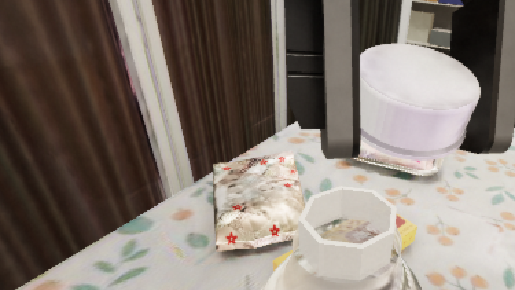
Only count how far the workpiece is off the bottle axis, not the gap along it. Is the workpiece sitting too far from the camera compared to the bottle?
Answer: Yes

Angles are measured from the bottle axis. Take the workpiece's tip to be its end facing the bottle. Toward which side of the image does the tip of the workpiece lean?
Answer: Left

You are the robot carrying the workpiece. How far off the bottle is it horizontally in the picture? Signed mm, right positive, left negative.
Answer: +12 mm

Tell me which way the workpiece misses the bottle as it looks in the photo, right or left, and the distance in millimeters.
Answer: Right, 12 millimeters

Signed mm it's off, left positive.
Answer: -12 mm

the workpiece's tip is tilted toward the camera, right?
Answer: no

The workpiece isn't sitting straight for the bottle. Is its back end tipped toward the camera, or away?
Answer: Toward

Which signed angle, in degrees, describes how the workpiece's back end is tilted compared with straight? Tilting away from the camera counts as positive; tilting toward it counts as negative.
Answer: -15°
